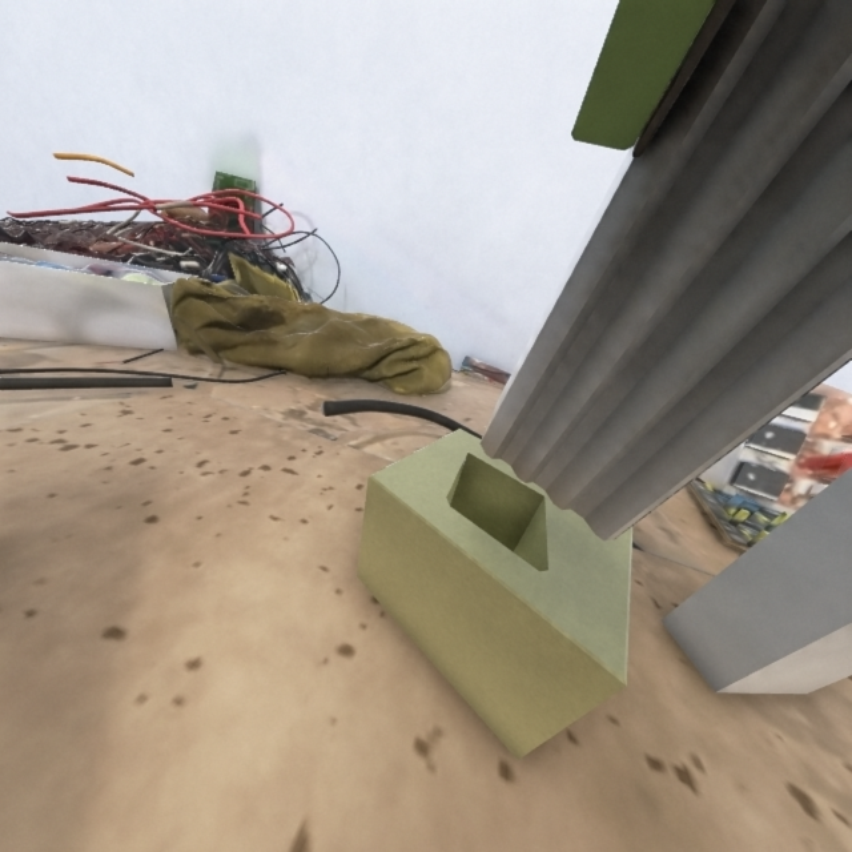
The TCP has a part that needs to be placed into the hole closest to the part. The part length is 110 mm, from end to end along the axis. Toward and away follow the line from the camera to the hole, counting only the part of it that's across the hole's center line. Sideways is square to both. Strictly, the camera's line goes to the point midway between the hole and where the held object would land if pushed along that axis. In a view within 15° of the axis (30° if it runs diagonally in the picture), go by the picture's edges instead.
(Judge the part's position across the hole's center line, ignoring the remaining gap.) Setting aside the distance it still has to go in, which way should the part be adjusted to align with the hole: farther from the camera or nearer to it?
Farther

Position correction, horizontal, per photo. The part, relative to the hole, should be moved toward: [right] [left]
Left

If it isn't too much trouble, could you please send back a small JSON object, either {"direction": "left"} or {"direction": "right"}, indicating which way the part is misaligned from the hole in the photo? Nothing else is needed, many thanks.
{"direction": "right"}

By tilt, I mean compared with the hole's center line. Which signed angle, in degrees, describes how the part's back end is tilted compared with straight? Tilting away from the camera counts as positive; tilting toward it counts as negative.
-3.6°

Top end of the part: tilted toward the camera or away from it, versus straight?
Toward

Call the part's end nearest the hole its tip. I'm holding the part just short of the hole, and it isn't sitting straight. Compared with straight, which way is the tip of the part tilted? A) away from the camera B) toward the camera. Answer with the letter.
A

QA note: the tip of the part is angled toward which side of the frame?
Left
